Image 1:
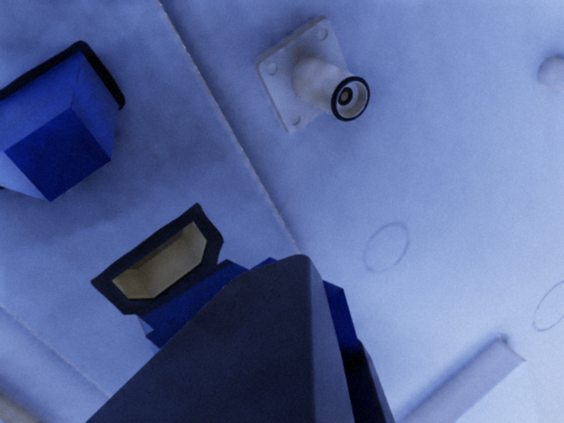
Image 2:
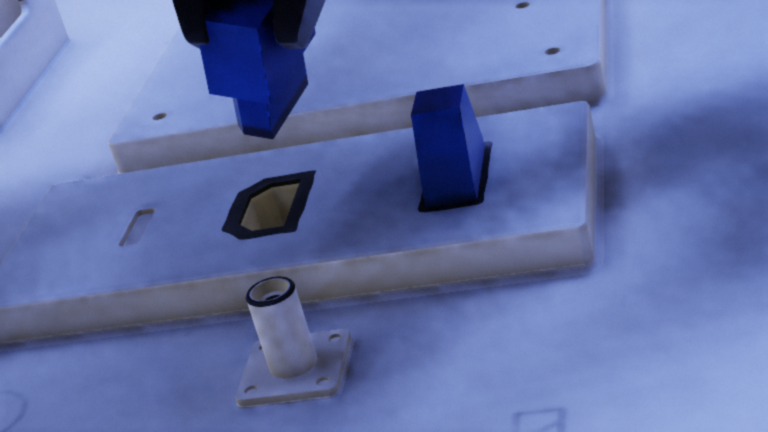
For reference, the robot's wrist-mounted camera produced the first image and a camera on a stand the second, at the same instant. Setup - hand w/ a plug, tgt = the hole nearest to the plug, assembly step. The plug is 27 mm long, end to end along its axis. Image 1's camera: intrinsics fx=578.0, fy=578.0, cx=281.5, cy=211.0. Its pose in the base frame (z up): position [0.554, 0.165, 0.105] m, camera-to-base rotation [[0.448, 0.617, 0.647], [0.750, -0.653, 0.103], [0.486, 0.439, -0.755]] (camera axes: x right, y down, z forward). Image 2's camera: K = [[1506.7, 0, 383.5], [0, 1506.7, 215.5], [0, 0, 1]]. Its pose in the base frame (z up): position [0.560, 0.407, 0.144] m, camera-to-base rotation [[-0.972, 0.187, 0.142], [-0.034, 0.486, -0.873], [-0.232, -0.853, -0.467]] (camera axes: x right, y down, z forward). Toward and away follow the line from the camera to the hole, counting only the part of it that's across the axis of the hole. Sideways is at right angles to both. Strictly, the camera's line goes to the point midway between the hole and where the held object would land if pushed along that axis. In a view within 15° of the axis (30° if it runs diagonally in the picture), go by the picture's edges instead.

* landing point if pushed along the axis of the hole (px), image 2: (300, 202)
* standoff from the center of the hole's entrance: 20.4 mm
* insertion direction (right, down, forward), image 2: [0.23, 0.85, 0.47]
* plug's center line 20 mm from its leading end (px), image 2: (255, 19)
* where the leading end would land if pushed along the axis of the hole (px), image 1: (150, 243)
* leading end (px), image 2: (271, 108)
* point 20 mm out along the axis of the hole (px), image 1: (205, 329)
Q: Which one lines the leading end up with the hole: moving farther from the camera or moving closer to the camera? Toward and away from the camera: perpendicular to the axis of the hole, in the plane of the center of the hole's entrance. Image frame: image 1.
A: farther
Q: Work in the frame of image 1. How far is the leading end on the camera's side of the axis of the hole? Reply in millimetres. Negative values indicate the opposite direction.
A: +6.3
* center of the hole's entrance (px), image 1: (164, 266)
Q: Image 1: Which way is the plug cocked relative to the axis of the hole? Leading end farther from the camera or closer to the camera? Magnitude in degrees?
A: farther, 11°
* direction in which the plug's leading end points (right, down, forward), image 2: [0.09, 0.73, 0.68]
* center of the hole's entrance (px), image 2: (269, 204)
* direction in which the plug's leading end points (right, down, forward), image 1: [-0.58, -0.18, 0.79]
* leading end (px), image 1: (191, 305)
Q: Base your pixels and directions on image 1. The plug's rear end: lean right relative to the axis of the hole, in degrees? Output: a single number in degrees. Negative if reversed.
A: +12
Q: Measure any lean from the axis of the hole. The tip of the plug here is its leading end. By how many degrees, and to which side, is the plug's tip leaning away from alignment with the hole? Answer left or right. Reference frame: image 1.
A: 12 degrees, left
